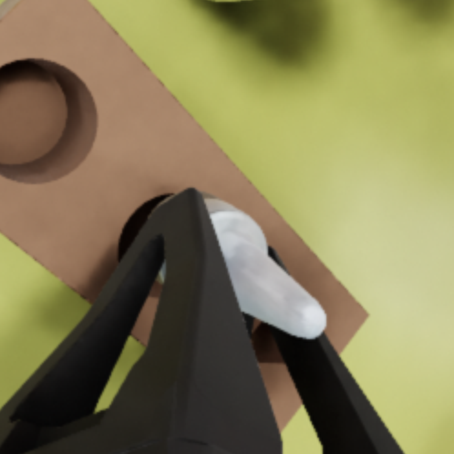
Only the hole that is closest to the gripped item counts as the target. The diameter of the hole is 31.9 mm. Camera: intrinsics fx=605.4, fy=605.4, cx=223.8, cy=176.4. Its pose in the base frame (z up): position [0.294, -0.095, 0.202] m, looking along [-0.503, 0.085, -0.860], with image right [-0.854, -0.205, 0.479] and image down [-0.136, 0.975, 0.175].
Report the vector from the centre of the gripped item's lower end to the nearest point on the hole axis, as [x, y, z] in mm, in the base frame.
[-0.9, 5.5, 0.0]
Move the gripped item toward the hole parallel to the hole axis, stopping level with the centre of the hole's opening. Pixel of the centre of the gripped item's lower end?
[170, 228]
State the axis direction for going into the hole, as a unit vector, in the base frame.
[0.00, 0.00, -1.00]
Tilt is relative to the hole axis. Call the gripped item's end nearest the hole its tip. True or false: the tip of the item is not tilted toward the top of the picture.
False
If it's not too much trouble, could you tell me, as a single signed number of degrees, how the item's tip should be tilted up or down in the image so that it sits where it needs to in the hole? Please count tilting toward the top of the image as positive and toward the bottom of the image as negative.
-2°
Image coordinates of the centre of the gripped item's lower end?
[187, 238]
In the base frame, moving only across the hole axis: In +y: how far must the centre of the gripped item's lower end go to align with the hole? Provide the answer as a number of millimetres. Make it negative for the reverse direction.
+5.5
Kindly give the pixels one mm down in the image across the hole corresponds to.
3.2
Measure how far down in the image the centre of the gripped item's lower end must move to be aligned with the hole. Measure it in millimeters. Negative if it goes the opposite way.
+5.5
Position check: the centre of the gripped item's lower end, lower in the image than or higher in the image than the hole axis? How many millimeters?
5.5 mm higher
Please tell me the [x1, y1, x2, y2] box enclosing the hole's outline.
[117, 193, 217, 298]
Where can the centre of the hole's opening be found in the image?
[169, 246]
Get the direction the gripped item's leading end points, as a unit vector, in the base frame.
[0.00, -0.03, -1.00]
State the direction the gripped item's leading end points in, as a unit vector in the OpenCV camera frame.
[-0.47, -0.20, 0.86]
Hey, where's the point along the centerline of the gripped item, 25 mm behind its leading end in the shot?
[231, 268]
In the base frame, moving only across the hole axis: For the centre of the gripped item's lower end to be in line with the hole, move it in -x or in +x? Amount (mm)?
0.9 mm -x
